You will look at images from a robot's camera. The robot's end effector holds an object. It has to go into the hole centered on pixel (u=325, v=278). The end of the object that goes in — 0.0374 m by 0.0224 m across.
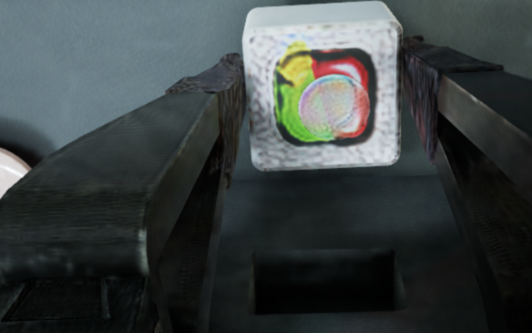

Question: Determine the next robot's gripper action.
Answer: Swing the object's tail end 3 degrees toward the camera, pivoting on its leading end. Shift the object 18 mm toward the camera. Then guide it straight in.
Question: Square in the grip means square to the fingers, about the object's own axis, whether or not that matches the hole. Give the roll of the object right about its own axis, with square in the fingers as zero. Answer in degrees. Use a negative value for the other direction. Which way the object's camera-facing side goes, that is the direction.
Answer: 1
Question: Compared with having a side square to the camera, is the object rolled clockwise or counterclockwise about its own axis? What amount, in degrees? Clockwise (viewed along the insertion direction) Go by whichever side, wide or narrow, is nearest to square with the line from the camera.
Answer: counterclockwise, 3 degrees
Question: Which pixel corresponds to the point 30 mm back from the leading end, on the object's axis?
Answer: (320, 44)
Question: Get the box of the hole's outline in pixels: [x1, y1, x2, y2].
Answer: [246, 247, 409, 314]
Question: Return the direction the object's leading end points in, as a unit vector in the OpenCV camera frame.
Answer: [0.04, 0.95, 0.31]
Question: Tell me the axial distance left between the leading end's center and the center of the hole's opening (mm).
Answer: 26 mm
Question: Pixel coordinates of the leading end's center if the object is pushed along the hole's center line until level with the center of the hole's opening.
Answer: (324, 234)
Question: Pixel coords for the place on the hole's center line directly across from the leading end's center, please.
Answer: (324, 190)
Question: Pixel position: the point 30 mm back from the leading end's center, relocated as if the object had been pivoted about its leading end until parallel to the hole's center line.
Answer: (322, 45)
